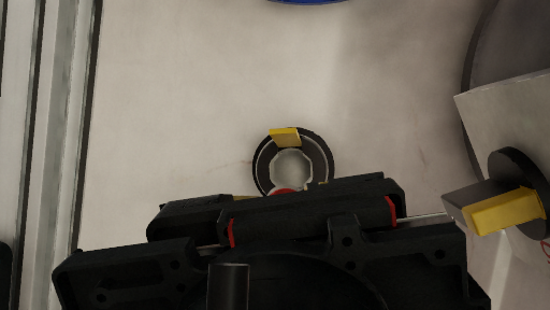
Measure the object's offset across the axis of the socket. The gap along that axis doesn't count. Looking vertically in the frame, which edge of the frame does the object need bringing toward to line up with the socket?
The top edge
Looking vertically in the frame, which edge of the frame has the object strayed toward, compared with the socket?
The bottom edge
